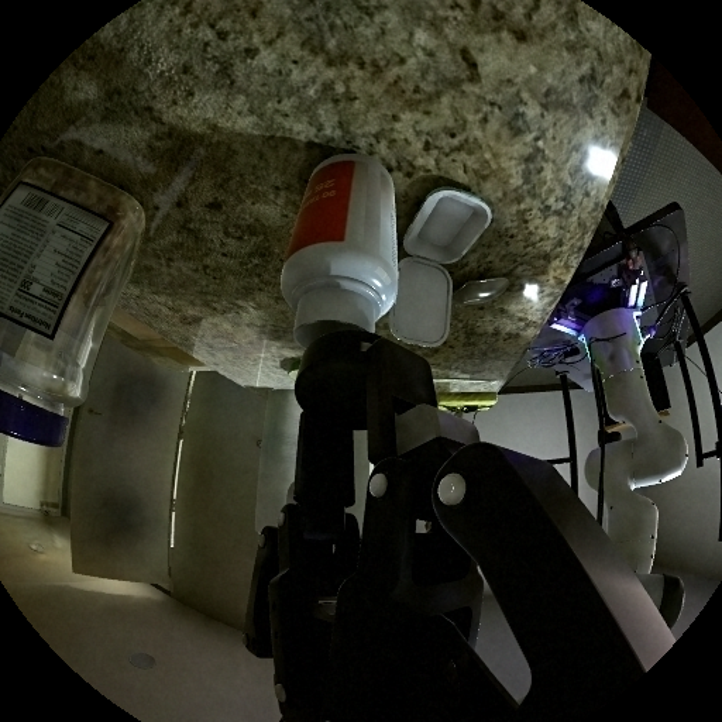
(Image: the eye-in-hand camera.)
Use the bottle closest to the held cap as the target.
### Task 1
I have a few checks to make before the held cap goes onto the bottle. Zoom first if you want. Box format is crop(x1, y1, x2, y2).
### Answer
crop(240, 210, 480, 450)
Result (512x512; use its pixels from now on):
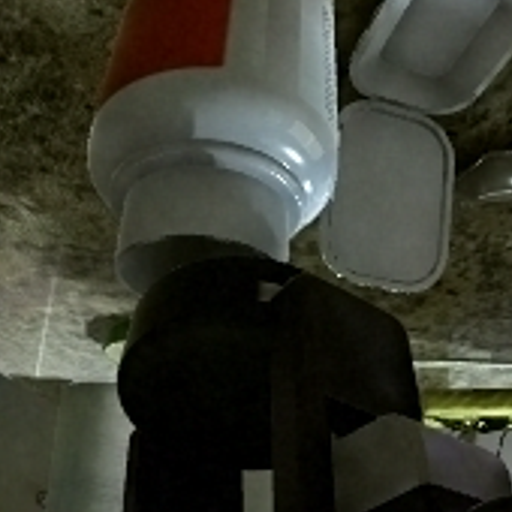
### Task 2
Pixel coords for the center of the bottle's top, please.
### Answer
(199, 278)
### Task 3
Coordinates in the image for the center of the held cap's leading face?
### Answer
(244, 343)
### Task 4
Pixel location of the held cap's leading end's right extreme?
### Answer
(357, 355)
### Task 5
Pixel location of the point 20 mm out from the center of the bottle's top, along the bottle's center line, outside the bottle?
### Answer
(189, 384)
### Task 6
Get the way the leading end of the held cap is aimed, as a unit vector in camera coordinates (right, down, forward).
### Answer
[0.05, -0.71, 0.71]
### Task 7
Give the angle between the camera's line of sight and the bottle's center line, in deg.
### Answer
64°
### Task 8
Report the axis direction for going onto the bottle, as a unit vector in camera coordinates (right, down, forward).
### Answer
[0.05, -0.92, 0.39]
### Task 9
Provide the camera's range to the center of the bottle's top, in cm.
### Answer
11.3 cm
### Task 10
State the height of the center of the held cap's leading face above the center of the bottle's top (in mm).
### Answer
12 mm
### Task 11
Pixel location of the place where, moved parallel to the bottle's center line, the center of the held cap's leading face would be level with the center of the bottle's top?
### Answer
(248, 282)
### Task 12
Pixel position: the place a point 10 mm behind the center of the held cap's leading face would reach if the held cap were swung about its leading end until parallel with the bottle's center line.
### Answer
(241, 399)
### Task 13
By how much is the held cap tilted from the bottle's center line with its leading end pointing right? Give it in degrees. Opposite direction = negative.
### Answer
2
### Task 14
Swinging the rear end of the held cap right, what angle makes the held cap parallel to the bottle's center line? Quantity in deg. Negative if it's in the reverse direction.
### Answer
2
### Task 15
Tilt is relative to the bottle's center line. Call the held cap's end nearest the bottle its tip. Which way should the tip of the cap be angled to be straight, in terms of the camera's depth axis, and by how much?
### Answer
Toward the camera, 22°
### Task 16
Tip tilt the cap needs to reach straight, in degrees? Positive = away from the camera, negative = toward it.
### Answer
-22°
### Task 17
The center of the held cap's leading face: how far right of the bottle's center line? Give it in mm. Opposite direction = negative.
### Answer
9
